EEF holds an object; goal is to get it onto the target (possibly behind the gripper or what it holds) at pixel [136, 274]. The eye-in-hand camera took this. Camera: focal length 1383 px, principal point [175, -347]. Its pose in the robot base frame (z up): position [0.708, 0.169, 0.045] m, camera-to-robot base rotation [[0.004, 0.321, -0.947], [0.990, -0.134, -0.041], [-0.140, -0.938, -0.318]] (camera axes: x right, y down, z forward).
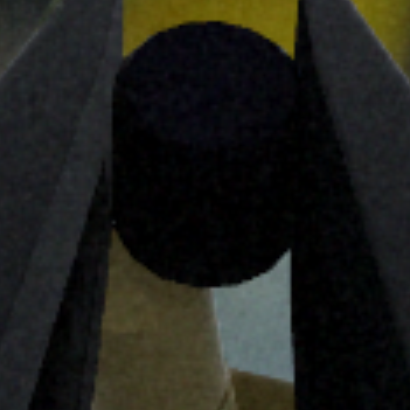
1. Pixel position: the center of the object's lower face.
[205, 212]
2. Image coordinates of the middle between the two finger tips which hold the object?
[209, 32]
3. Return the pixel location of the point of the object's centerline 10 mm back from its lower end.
[209, 119]
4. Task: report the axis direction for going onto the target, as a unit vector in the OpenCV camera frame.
[0.14, 0.94, 0.32]
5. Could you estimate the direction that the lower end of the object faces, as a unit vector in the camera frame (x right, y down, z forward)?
[-0.02, 0.89, 0.45]
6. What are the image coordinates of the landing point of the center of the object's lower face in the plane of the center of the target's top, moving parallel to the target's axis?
[209, 237]
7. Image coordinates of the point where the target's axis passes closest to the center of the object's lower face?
[131, 248]
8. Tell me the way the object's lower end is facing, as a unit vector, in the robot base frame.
[-0.14, -0.16, -0.98]
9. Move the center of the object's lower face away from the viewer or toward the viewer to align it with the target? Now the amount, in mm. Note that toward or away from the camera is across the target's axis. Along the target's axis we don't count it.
2.3 mm toward
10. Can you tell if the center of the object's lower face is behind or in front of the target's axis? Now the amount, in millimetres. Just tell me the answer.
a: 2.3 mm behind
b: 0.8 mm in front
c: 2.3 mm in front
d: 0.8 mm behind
a
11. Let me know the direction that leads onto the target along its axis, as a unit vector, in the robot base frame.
[0.00, 0.00, -1.00]
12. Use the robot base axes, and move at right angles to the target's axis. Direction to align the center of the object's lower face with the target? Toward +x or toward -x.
+x
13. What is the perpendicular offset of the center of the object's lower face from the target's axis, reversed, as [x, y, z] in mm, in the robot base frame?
[3.0, -5.9, 0.0]
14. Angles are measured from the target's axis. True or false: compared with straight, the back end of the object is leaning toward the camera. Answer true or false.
true
